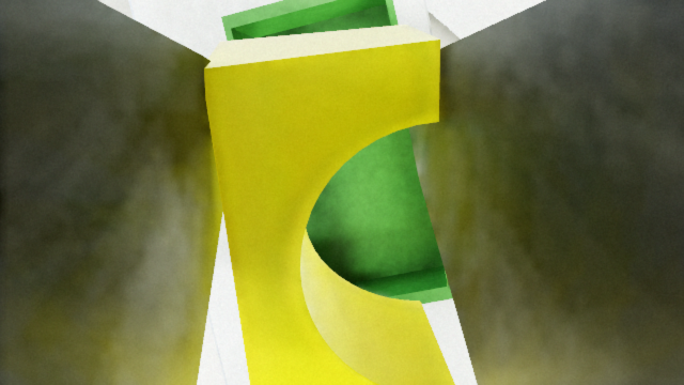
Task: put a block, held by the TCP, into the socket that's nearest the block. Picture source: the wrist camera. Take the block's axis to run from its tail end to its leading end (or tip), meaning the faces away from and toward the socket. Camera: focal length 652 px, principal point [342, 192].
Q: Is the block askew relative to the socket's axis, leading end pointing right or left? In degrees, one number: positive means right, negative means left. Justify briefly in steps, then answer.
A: Leading end at [330, 206]
30 mm back along its center line: [338, 273]
If it were straight, that would be at [293, 238]
The difference has a component of 43.6 px right
At about 7.2 px/mm, that's 43.6 / 7.2 = 6.1 mm
Its tail end leans asin(6.1 / 30) = 12° that way, so its leading end points left
=> -12

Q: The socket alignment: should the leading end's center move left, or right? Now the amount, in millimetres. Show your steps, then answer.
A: Leading end at [330, 206], socket at [339, 157]
Gap along the axis ≈ 24.1 mm
Pushed straight in, it lands at [348, 190]
Its miss has a component of 8.8 px right
Scale that way ≈ 4.56 px/mm
Offset = 8.8 / 4.56 = 1.9 mm
=> left, 1.9 mm

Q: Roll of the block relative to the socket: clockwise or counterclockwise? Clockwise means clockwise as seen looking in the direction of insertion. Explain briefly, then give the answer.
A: Across its leading end, its midline runs from [245, 214] to [413, 197]
Matched to the socket, that would run from [248, 226] to [412, 186]
So it's rolled about 8° clockwise
=> clockwise

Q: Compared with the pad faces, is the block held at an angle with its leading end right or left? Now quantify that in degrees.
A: 0°

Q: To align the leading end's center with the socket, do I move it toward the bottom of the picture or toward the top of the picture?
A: up

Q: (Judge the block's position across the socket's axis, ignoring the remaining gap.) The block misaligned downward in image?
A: Yes

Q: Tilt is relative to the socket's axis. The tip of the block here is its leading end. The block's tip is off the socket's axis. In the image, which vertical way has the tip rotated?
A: Up

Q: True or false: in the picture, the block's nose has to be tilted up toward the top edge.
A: False

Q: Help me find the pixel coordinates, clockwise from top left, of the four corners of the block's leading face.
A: [222, 40], [404, 24], [422, 346], [266, 363]

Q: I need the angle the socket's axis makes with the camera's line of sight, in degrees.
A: 10°

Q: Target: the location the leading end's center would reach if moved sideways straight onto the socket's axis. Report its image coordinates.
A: [319, 166]

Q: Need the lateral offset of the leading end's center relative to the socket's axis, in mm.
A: 7.4 mm
